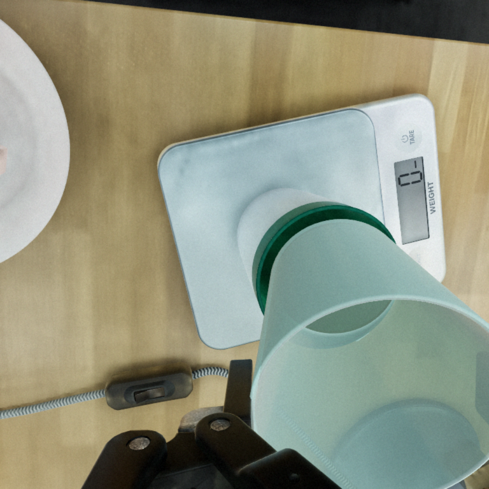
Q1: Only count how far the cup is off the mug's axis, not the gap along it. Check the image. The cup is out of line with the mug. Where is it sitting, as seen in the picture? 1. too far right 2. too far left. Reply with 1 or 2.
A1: 2
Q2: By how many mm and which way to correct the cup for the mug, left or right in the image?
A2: 4.2 mm right
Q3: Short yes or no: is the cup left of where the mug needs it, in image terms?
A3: Yes
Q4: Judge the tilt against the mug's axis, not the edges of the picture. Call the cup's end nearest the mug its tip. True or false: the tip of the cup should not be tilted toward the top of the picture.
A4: True
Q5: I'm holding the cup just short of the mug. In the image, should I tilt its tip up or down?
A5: Down
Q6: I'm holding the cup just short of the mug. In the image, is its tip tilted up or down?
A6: Up
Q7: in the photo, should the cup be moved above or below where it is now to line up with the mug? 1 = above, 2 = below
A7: 2
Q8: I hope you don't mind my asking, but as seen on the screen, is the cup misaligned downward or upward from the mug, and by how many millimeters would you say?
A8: Upward, 6.8 mm
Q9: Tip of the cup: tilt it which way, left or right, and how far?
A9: 10.5° to the left
